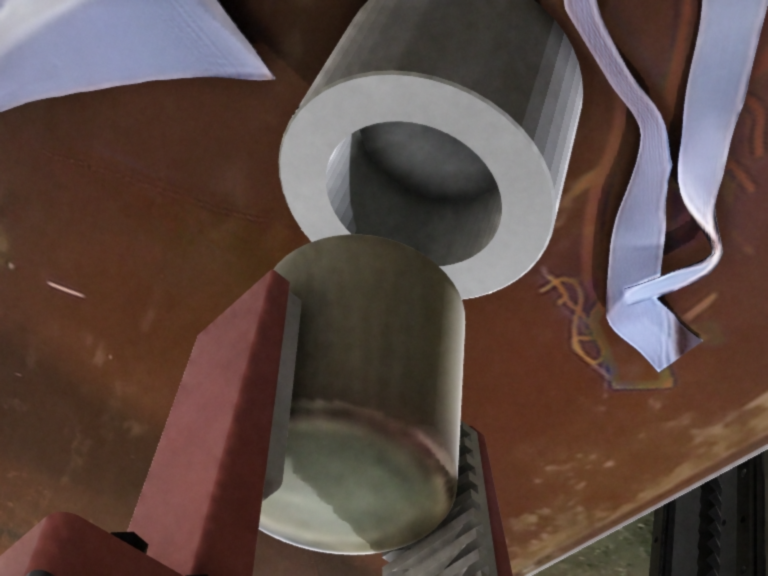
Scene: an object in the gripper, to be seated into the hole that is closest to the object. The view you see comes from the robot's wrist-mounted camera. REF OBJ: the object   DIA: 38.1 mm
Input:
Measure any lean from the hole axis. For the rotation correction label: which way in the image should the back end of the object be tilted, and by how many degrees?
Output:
Left, 9°
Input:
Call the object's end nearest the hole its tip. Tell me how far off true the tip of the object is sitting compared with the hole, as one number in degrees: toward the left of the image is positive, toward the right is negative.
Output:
9°
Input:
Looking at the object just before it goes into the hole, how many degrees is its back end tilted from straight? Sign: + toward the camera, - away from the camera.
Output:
+7°
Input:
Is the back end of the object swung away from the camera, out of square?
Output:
No
